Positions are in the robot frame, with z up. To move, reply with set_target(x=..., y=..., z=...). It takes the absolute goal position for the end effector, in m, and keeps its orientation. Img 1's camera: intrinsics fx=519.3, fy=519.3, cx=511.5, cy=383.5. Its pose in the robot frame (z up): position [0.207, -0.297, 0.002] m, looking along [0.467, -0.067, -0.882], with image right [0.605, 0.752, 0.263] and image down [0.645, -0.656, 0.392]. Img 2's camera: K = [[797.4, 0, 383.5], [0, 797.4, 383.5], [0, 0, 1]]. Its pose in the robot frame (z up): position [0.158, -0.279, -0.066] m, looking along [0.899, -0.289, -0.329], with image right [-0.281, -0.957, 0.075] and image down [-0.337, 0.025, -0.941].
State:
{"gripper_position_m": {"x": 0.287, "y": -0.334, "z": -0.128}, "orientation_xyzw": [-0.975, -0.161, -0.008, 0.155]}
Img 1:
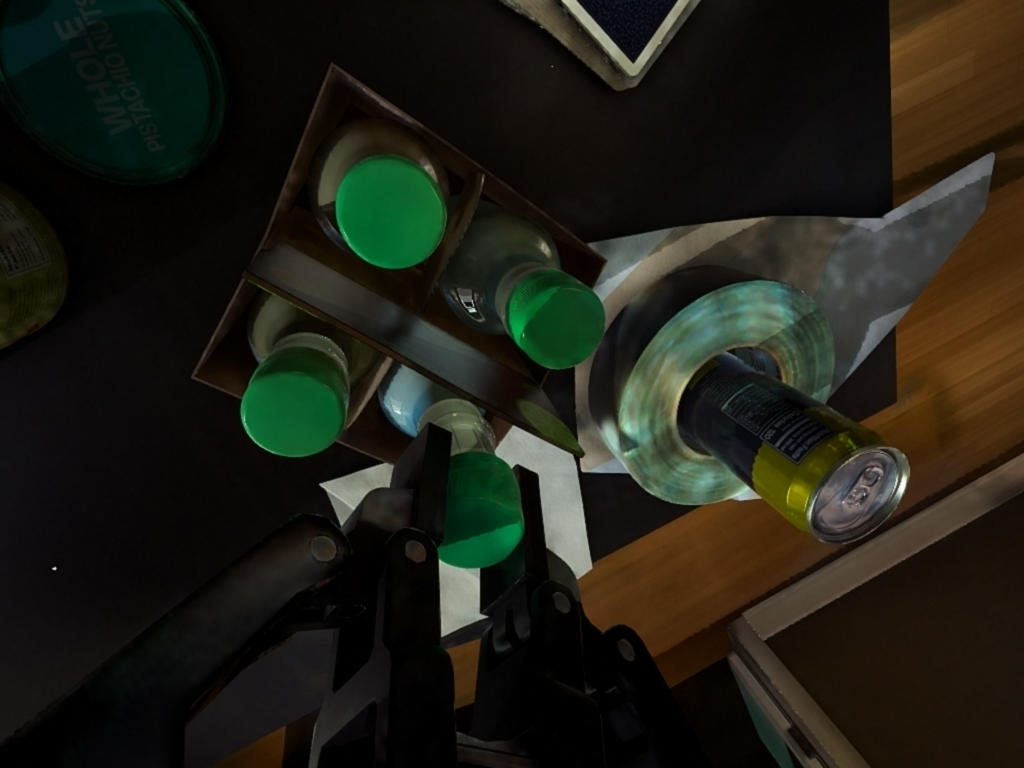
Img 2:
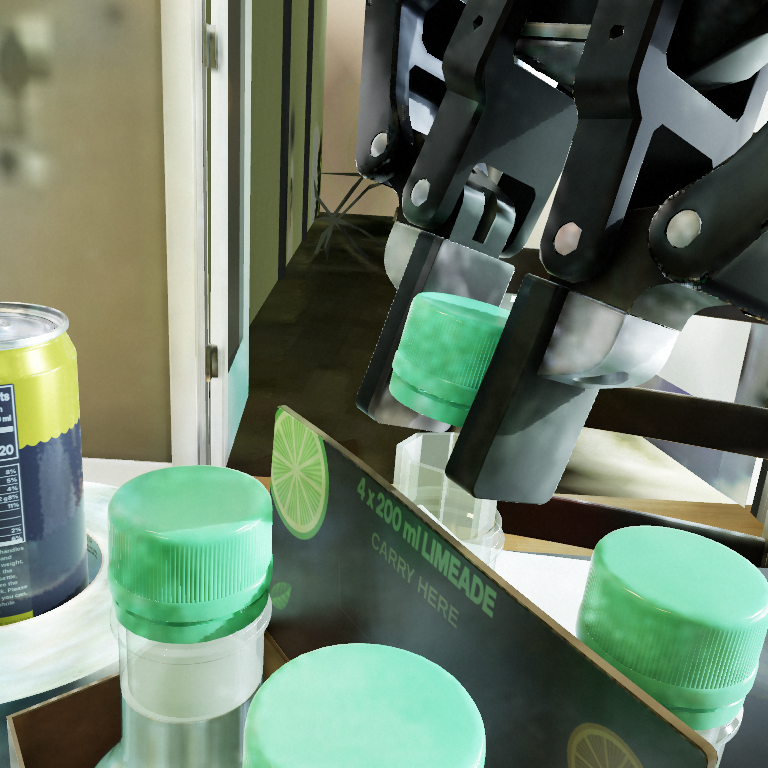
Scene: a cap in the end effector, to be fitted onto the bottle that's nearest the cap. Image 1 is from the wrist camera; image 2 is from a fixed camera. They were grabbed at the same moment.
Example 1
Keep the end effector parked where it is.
set_target(x=0.287, y=-0.334, z=-0.128)

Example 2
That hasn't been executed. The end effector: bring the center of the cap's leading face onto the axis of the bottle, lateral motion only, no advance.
set_target(x=0.291, y=-0.336, z=-0.128)
